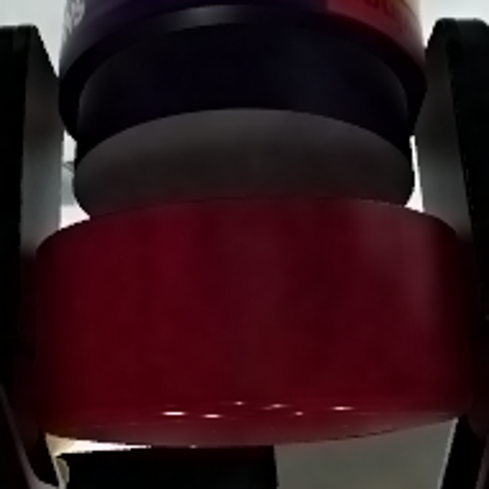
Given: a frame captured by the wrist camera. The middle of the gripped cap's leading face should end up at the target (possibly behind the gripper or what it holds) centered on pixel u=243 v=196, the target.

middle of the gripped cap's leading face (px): [246, 259]
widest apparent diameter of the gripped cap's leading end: 425 px
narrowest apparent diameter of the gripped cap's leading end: 107 px
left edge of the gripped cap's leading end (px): [38, 265]
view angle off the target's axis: 64.7°
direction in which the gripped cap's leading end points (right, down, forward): [-0.06, -0.91, 0.42]
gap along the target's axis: 8.2 mm
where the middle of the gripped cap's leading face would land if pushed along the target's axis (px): [245, 197]
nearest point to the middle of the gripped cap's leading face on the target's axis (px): [244, 258]
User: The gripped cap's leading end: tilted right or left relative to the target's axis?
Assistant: left
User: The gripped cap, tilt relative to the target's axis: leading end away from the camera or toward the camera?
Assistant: toward
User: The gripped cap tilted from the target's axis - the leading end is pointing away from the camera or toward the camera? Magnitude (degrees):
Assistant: toward, 7.3°
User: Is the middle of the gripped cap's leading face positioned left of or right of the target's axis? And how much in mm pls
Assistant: right, 0.3 mm
